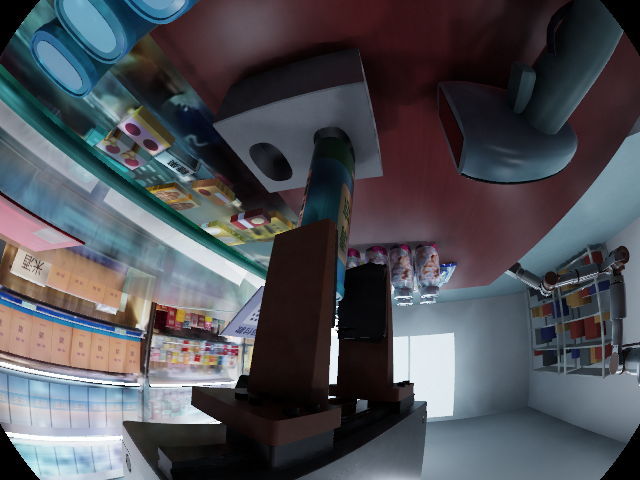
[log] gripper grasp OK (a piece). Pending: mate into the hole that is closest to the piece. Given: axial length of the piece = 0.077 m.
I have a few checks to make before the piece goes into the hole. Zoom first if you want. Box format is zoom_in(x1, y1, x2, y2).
zoom_in(230, 80, 380, 230)
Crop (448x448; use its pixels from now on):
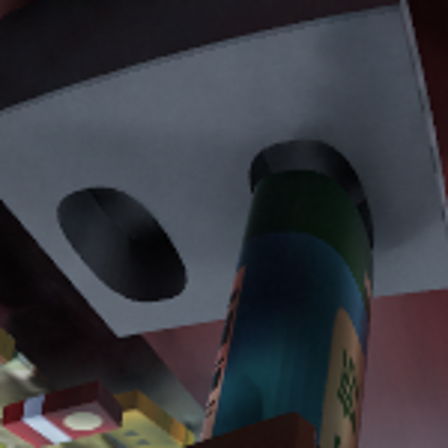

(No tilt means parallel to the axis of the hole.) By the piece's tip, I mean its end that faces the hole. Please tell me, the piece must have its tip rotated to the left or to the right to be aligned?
To the left.

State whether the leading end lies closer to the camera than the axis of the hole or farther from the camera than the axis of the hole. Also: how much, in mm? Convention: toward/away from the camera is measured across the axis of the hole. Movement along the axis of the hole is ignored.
0.3 mm farther

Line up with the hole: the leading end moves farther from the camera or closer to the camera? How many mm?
0.3 mm closer
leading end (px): (315, 241)
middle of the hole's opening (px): (314, 212)
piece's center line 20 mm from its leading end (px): (303, 322)
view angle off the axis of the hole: 47 degrees
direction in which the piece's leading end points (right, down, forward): [0.14, -0.91, 0.40]
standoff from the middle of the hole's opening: 7.8 mm
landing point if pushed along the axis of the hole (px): (315, 213)
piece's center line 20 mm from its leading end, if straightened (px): (314, 324)
